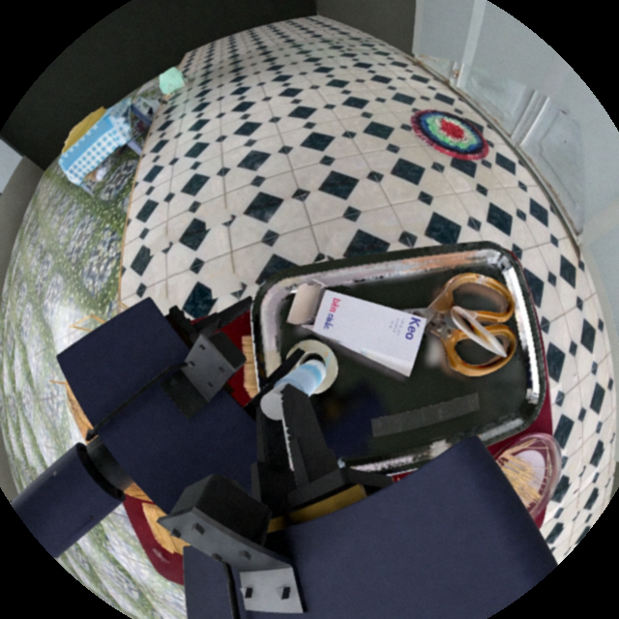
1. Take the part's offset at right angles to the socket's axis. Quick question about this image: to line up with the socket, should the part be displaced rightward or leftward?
It should be displaced leftward.

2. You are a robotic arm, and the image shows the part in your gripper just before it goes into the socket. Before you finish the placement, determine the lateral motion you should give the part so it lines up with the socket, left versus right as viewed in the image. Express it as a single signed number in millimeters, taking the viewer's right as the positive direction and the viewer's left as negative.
-3.8 mm

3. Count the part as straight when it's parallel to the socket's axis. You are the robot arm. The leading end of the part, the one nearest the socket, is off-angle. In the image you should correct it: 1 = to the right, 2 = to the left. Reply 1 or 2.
2

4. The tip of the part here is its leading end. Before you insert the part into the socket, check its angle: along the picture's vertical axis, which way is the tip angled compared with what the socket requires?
Up

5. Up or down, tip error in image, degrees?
Up 13°

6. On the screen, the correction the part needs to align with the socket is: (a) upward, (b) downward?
(a) upward
